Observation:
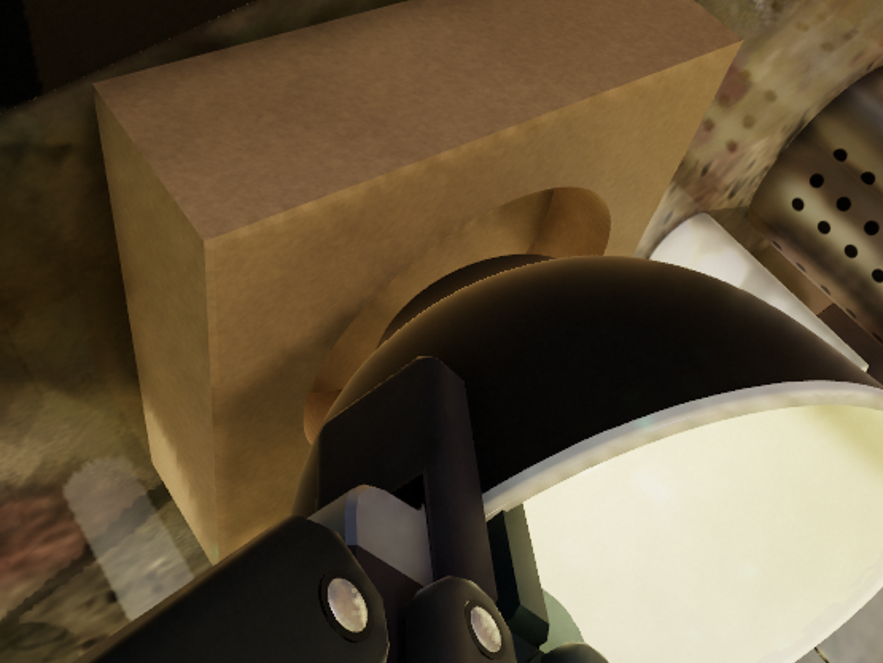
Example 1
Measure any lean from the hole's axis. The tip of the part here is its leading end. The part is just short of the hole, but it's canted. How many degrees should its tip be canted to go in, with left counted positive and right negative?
+10°

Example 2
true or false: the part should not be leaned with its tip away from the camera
true

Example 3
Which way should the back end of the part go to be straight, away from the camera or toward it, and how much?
Away from the camera, 19 degrees.

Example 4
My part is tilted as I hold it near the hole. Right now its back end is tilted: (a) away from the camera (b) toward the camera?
b

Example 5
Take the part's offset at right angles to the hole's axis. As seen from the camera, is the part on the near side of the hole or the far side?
near

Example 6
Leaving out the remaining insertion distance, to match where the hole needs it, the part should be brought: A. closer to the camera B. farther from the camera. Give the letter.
B

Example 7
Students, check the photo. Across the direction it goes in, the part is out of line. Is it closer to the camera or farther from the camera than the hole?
Closer
